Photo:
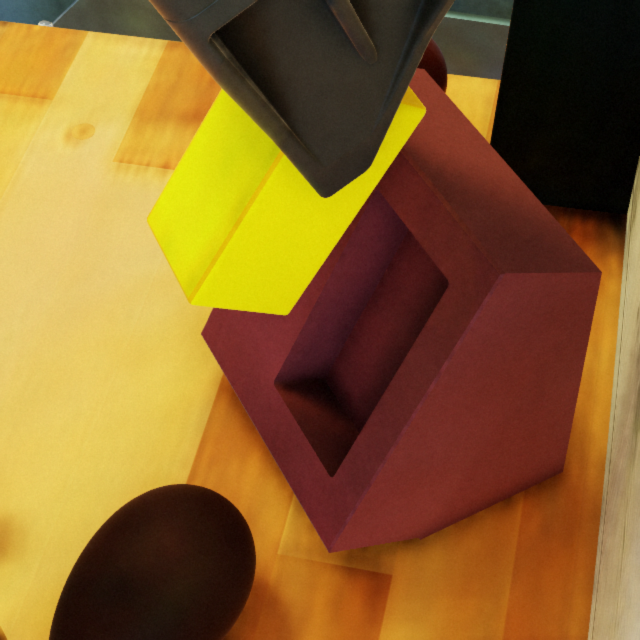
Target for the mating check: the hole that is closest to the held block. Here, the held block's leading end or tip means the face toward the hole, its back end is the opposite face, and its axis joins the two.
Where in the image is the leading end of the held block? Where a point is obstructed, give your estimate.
[328, 177]
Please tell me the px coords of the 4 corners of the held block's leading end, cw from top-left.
[369, 31], [430, 111], [289, 317], [240, 234]
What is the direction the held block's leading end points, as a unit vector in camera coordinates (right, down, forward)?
[0.76, 0.08, 0.64]
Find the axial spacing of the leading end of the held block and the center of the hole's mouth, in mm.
14 mm
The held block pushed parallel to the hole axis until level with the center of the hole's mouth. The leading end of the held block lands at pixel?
[376, 180]
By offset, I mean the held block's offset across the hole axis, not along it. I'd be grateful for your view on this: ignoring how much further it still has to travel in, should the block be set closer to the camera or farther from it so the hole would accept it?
farther
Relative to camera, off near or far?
Near
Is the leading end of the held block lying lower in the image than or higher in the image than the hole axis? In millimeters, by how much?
higher, 37 mm
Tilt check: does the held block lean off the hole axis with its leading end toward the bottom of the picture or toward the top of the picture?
down
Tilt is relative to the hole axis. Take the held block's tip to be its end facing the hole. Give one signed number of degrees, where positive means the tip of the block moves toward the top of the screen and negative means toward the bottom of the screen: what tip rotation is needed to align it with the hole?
7
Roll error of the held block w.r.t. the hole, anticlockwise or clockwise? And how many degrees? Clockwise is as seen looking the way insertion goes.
clockwise, 1°
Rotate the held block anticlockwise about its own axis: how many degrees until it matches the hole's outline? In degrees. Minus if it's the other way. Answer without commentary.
1
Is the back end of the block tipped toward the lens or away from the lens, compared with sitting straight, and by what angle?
Toward the lens, 3°
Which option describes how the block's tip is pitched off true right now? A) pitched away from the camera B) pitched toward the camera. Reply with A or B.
A
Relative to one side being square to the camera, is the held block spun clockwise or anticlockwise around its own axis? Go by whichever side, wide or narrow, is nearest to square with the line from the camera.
clockwise
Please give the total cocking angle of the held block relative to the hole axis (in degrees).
7°
